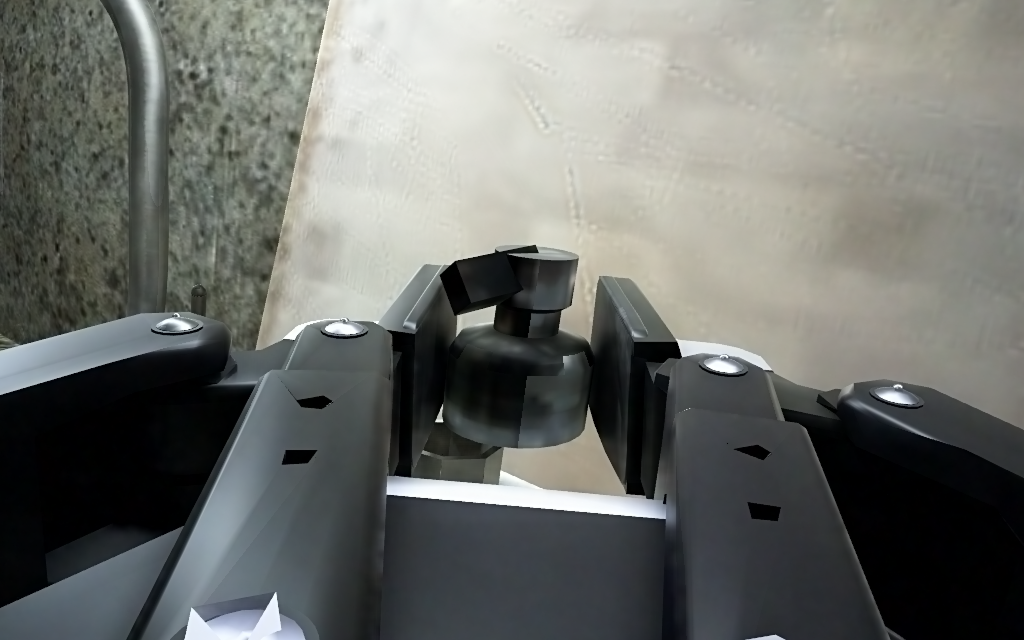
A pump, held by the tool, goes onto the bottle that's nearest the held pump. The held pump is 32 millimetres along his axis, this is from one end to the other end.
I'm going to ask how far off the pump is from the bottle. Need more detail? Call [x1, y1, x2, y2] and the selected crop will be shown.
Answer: [370, 130, 750, 510]
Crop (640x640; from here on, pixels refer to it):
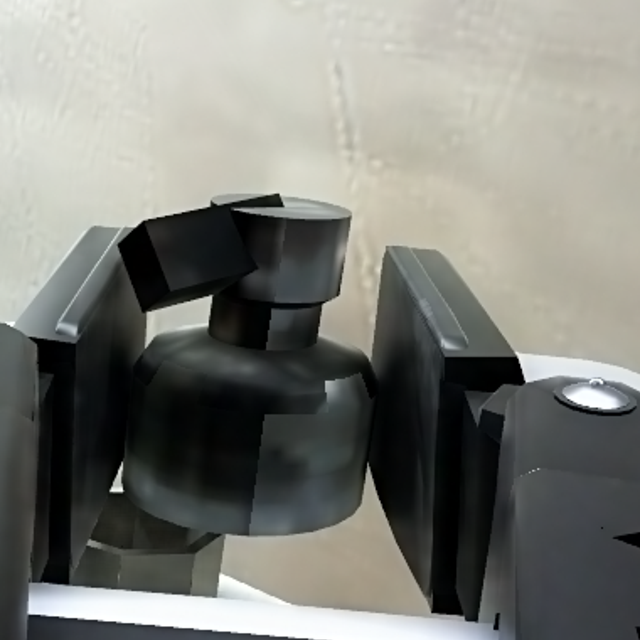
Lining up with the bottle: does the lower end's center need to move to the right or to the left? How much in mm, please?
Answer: left, 11.1 mm
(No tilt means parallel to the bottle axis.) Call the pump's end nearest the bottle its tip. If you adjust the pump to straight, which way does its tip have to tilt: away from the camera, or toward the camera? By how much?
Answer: Toward the camera, 2 degrees
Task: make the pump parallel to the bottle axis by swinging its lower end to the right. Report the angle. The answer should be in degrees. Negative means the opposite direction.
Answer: 0
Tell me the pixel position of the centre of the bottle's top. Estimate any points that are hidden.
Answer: [131, 518]
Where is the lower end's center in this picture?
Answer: [242, 491]
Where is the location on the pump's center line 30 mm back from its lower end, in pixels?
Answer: [280, 208]
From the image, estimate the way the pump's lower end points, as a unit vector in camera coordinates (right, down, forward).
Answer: [-0.13, 0.96, 0.24]
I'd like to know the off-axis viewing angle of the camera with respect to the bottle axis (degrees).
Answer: 69°
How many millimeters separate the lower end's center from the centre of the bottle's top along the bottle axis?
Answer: 4.5 mm
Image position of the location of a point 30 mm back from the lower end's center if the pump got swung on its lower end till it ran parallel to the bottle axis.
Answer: [282, 207]
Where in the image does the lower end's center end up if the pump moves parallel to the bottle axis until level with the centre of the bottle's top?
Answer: [236, 531]
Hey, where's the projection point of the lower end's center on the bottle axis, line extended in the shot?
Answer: [136, 478]
